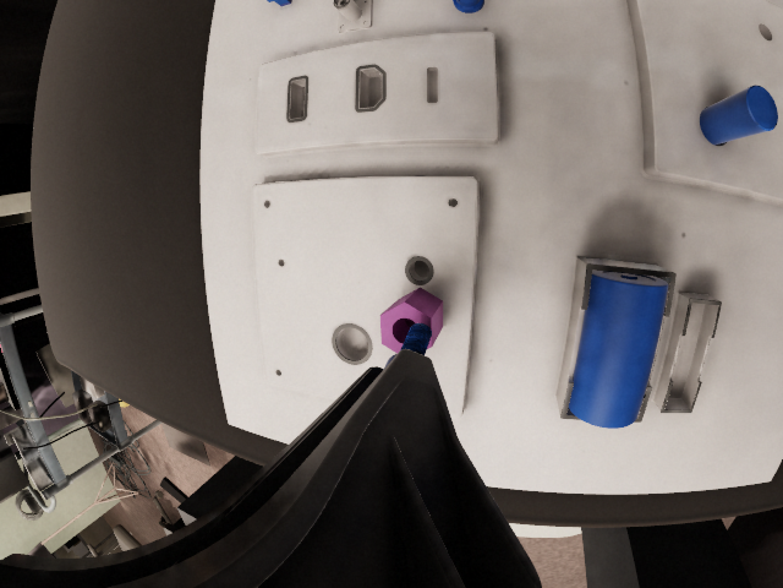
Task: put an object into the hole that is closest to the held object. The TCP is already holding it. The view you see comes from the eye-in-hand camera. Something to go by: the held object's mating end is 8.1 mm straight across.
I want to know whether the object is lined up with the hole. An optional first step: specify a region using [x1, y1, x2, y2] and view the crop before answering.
[350, 280, 480, 410]
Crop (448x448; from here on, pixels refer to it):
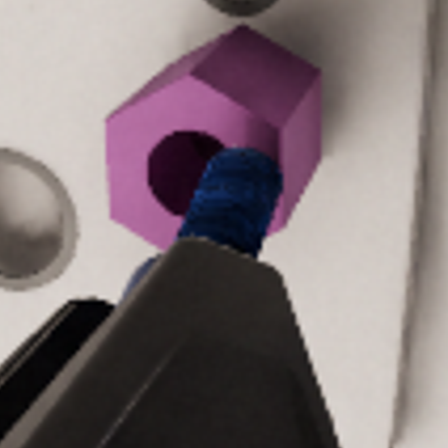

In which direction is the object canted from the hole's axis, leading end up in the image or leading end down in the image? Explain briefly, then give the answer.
Leading end at [245, 176]
10 mm back along its center line: [222, 235]
If it were straight, that would be at [222, 209]
The difference has a component of 26.6 px down in the image
At about 9.58 px/mm, that's 26.6 / 9.58 = 2.8 mm
Its back end leans asin(2.8 / 10) = 16° that way, so its leading end points up in the image
Final answer: Up
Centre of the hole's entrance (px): [192, 175]
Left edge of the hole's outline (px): [146, 171]
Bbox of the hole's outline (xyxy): [146, 129, 238, 220]
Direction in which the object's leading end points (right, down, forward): [0.29, -0.49, 0.82]
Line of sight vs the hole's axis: 25°
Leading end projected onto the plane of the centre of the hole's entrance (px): [251, 168]
